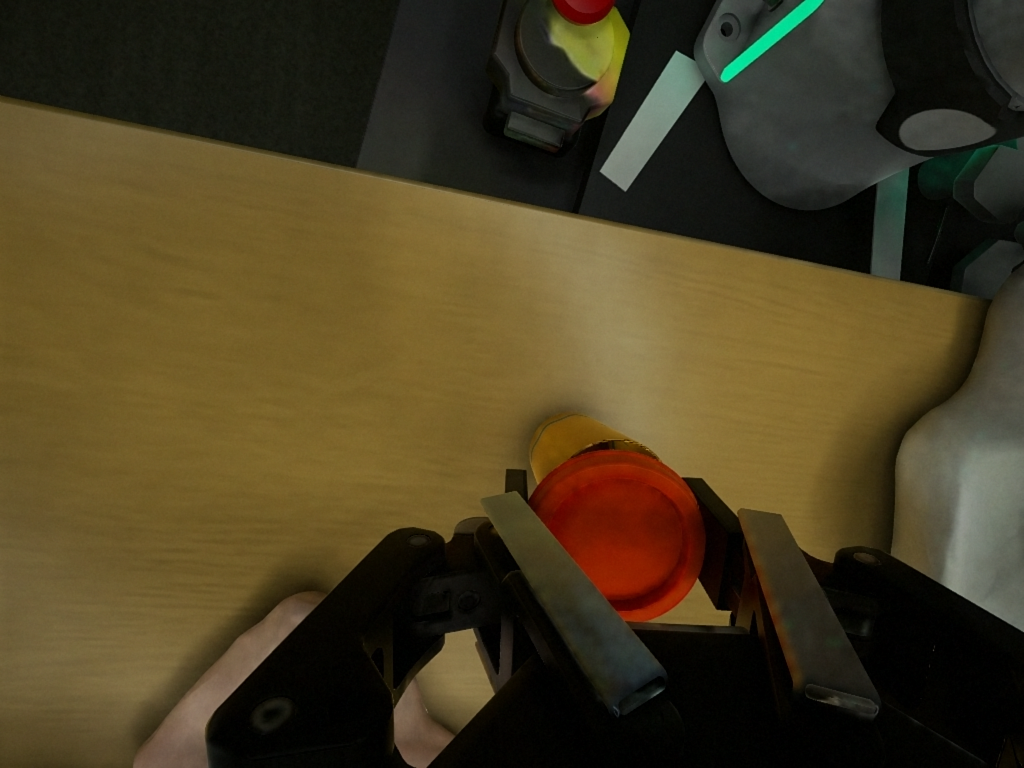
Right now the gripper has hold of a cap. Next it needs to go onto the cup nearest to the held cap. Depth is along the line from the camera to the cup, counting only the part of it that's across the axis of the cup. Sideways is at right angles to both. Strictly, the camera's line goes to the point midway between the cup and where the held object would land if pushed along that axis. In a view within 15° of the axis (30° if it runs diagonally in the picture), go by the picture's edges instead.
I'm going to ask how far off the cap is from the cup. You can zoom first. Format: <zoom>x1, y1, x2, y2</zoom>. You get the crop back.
<zoom>370, 360, 720, 710</zoom>
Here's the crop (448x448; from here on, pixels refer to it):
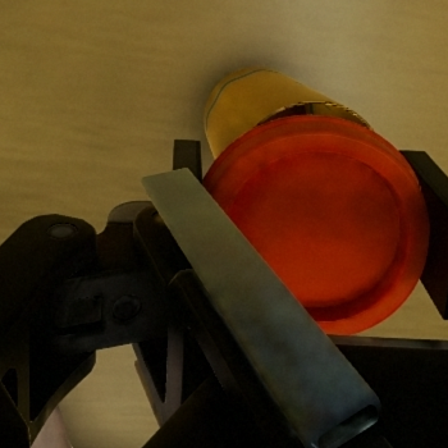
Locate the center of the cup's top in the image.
[311, 181]
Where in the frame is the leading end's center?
[308, 223]
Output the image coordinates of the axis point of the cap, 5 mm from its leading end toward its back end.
[313, 234]
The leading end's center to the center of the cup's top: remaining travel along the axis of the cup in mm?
24.8 mm
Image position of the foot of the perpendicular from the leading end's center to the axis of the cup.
[355, 219]
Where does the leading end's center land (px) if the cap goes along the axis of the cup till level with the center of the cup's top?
[270, 184]
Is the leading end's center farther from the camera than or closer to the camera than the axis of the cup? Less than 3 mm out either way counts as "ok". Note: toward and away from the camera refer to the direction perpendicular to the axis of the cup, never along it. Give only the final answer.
Closer
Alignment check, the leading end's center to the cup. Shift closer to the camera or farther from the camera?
Farther
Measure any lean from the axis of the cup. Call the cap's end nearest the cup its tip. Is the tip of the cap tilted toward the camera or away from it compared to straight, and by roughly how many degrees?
Away from the camera, 6°
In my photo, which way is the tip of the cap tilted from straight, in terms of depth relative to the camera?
Away from the camera
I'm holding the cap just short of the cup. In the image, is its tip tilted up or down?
Up
